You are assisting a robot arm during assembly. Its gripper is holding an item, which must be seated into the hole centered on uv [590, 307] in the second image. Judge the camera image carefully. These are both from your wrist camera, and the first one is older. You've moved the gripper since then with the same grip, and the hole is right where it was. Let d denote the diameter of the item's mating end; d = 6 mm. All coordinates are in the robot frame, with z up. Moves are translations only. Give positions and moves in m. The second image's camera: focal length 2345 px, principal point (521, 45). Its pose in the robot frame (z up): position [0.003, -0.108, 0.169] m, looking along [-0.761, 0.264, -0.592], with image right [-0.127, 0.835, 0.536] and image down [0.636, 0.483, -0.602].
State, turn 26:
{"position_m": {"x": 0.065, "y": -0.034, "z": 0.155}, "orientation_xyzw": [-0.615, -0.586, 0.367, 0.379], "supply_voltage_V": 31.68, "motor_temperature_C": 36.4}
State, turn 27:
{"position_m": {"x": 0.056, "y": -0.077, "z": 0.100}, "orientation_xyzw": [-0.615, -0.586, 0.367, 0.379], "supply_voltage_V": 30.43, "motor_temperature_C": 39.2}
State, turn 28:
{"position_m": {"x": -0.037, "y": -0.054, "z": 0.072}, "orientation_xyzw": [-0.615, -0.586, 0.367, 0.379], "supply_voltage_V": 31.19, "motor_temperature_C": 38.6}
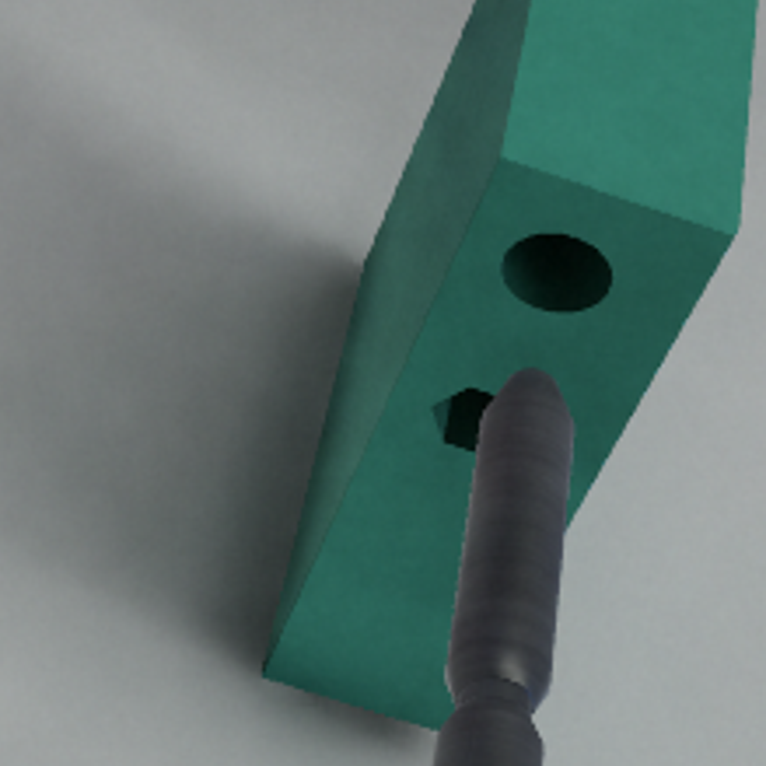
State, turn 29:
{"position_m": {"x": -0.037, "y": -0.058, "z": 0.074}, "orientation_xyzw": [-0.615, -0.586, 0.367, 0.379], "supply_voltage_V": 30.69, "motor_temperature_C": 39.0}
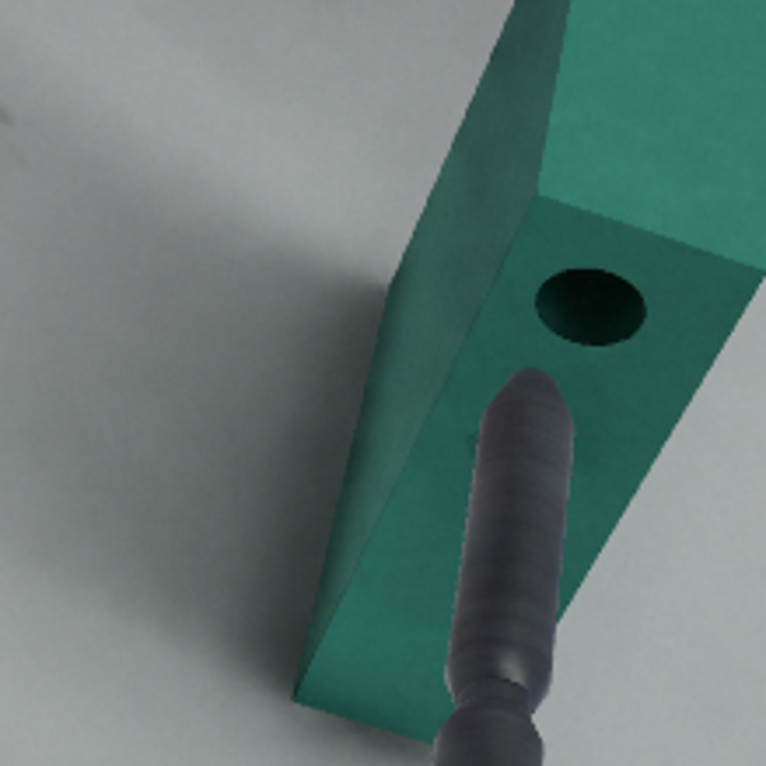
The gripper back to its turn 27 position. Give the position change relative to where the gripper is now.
{"x": 0.093, "y": -0.019, "z": 0.026}
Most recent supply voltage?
30.69 V
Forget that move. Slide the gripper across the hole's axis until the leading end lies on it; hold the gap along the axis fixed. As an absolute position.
{"x": -0.037, "y": -0.051, "z": 0.067}
